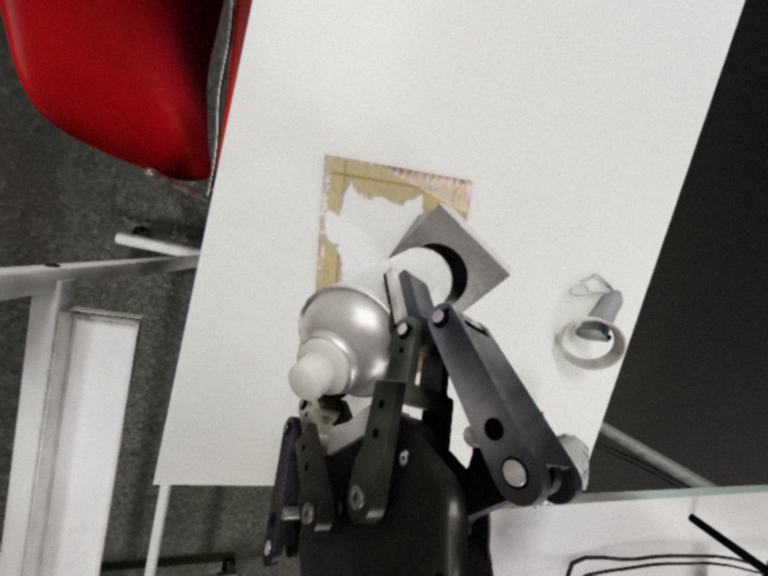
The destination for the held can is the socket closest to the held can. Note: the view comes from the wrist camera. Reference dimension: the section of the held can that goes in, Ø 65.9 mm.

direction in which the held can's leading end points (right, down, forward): [0.38, -0.27, 0.88]
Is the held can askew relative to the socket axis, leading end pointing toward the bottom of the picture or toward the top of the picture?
up
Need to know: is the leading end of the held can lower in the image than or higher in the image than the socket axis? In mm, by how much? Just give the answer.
lower, 3.1 mm
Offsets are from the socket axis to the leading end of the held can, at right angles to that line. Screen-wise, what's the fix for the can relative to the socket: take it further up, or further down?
Take it further up on the screen.
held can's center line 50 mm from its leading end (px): (403, 293)
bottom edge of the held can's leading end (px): (418, 309)
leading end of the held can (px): (419, 279)
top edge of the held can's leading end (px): (420, 246)
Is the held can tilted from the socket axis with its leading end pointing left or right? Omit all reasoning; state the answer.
left
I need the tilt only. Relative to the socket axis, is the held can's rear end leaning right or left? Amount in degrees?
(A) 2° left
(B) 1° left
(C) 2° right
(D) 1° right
C
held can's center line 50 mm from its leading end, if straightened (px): (401, 291)
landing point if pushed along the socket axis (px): (420, 278)
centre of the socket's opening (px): (433, 276)
